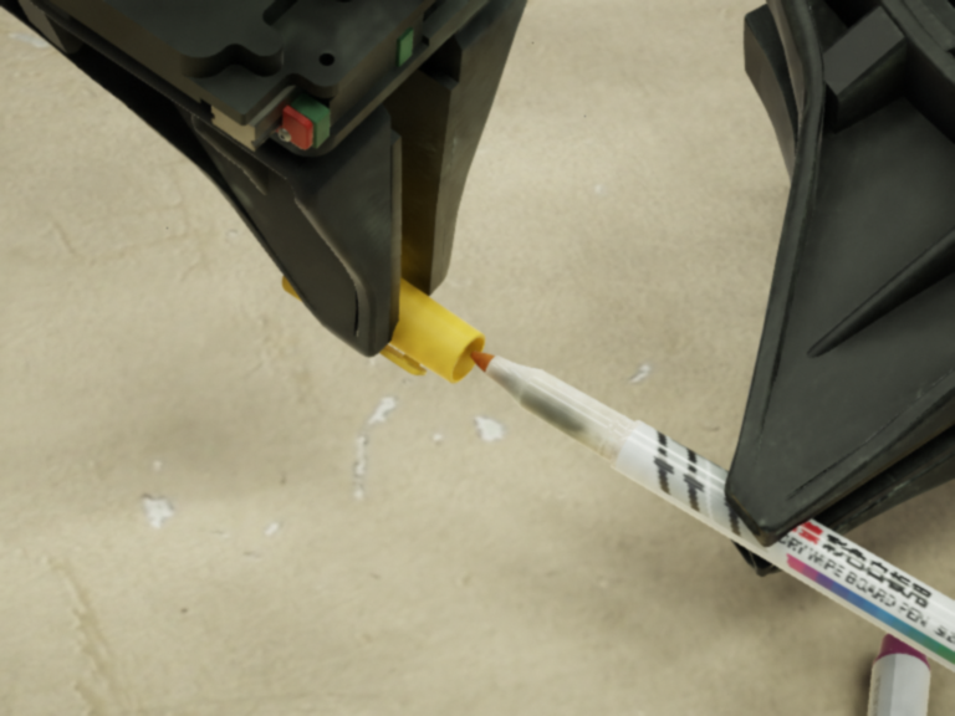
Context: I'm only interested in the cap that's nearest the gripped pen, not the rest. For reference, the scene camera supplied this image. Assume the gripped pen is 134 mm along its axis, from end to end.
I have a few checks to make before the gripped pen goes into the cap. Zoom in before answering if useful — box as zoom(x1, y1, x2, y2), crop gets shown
zoom(410, 250, 620, 460)
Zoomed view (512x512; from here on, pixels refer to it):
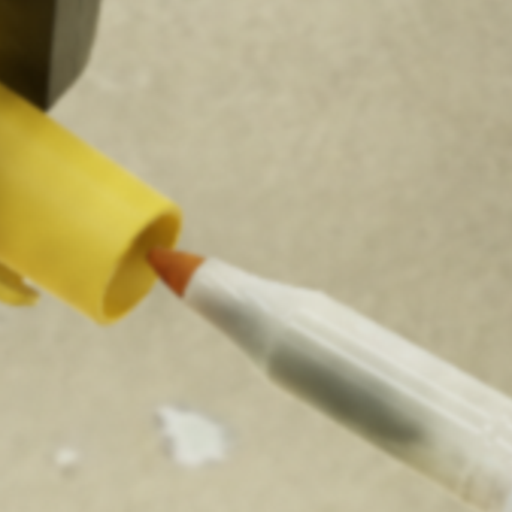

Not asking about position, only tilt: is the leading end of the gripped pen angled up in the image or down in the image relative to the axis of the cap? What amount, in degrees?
Down, 3 degrees
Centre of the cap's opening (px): [140, 266]
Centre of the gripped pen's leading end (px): [148, 252]
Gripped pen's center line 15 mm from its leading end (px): [314, 349]
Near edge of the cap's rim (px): [123, 255]
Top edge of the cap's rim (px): [174, 214]
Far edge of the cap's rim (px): [156, 277]
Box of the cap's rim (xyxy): [101, 213, 178, 318]
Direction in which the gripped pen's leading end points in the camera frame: [-0.82, -0.48, 0.31]
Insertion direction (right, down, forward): [-0.79, -0.53, 0.31]
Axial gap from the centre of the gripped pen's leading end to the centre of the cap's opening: 0.4 mm
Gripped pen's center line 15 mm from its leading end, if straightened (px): [307, 358]
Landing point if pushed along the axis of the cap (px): [144, 249]
